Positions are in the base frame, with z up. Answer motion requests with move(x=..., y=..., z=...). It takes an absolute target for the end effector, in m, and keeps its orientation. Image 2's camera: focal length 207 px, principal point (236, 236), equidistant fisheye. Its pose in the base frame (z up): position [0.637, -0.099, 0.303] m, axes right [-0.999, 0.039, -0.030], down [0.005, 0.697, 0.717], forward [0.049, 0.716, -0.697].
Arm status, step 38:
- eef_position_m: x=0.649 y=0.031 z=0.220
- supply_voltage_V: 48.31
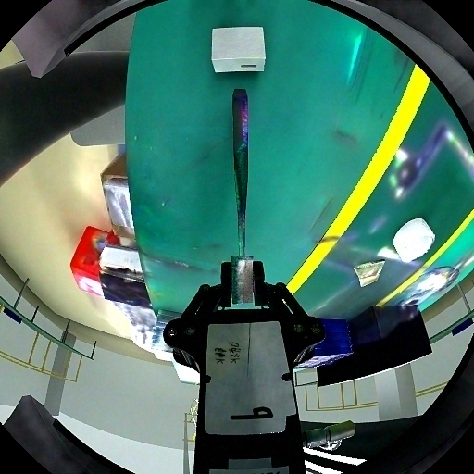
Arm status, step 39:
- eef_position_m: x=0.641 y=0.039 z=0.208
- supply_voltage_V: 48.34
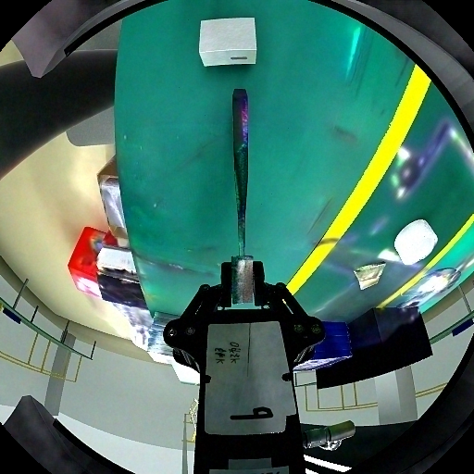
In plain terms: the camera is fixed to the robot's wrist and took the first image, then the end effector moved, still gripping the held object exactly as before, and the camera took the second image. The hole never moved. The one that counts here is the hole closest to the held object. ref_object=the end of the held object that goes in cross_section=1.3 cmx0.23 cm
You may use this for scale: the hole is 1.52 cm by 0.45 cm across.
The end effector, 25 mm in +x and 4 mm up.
move(x=0.666, y=0.039, z=0.212)
